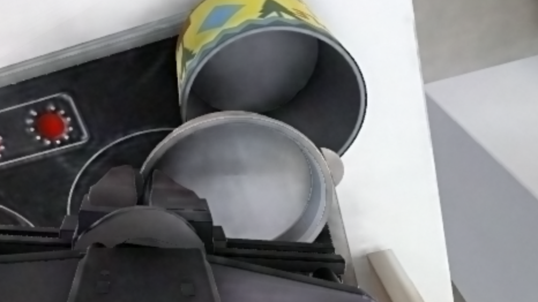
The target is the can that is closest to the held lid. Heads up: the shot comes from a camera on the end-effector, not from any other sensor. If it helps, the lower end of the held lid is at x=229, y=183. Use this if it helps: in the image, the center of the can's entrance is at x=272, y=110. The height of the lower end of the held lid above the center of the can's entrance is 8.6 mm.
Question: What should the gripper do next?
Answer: Move the held lid 0.021 m right and 0.019 m closer to the camera. Then push it straight in.
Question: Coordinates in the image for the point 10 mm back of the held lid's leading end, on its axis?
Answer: x=233, y=202
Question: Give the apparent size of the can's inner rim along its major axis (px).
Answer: 176 px
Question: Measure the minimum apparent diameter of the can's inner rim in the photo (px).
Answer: 148 px
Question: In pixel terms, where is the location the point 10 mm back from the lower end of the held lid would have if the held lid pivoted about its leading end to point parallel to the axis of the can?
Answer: x=232, y=202
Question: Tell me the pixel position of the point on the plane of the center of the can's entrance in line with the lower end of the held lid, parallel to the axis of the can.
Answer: x=226, y=168
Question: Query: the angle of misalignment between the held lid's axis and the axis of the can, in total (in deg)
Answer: 1 degree
